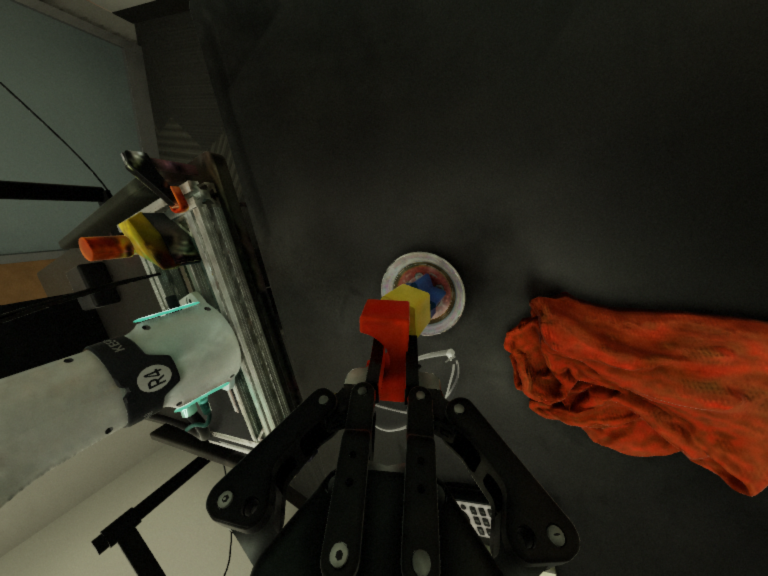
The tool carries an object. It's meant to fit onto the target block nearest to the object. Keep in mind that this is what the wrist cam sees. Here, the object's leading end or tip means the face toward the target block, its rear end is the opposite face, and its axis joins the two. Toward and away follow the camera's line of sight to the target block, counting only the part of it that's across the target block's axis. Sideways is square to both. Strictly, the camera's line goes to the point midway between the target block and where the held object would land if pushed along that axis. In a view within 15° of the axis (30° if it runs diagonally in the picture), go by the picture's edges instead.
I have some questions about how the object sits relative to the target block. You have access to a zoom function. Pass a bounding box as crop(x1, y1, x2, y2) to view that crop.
crop(310, 280, 440, 410)
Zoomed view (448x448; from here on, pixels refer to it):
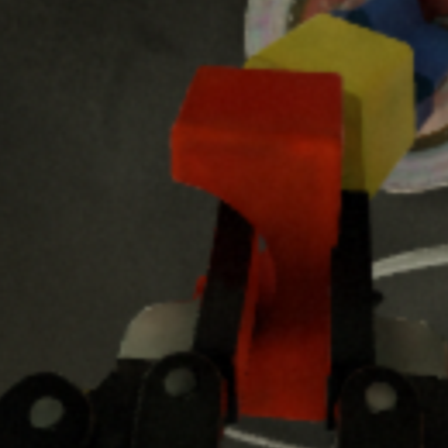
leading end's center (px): (266, 199)
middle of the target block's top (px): (284, 146)
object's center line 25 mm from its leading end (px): (255, 270)
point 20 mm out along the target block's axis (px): (245, 183)
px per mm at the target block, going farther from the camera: 3.9
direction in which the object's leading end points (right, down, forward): [0.10, -0.34, 0.94]
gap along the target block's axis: 8.9 mm
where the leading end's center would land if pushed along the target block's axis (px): (282, 182)

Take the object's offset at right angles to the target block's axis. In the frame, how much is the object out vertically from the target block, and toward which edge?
5.3 mm, toward the bottom edge

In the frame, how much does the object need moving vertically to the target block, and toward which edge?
5.3 mm, toward the top edge

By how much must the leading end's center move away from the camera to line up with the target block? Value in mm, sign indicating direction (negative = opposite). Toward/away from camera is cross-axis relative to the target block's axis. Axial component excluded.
-7.0

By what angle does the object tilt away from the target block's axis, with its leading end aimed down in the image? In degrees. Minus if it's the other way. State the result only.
-17.2

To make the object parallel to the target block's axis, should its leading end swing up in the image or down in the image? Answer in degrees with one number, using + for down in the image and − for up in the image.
17.2

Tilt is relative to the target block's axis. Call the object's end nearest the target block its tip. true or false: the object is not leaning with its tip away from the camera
false

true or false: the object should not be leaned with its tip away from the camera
true
